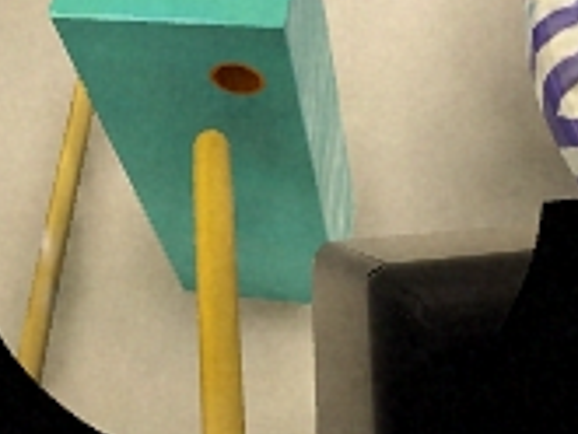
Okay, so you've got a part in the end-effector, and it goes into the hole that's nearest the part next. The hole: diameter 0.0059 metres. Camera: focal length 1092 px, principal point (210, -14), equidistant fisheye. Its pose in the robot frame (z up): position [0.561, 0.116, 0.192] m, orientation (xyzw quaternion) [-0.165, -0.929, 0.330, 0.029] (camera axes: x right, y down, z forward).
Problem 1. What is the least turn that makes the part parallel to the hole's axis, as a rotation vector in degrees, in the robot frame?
[0, 0, -13]

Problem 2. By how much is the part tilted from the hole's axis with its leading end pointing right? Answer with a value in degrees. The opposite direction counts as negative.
-13

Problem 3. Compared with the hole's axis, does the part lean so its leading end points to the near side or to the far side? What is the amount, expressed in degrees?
far side, 2 degrees

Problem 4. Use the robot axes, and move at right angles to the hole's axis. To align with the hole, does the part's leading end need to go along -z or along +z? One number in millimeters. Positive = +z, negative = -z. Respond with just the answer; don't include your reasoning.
4.3

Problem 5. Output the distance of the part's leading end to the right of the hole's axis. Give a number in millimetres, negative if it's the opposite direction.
-1.7

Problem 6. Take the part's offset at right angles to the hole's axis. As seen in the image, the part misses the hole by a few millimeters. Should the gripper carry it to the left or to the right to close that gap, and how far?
To the right, 1.7 mm

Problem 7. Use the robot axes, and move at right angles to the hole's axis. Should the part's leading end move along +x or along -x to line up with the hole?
-x

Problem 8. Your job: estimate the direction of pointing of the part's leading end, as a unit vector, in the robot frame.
[-0.29, -0.96, 0.01]

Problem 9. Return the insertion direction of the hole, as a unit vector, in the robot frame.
[-0.50, -0.87, 0.00]

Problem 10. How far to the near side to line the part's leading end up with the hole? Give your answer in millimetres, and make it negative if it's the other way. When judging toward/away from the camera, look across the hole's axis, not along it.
4.6
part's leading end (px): (211, 137)
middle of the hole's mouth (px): (237, 79)
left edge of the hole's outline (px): (214, 74)
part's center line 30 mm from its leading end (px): (220, 360)
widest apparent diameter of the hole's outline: 47 px
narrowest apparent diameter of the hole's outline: 25 px
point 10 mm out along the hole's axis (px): (222, 146)
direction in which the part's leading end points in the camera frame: [-0.03, -0.78, 0.62]
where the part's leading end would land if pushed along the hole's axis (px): (220, 94)
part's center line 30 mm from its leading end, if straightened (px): (161, 356)
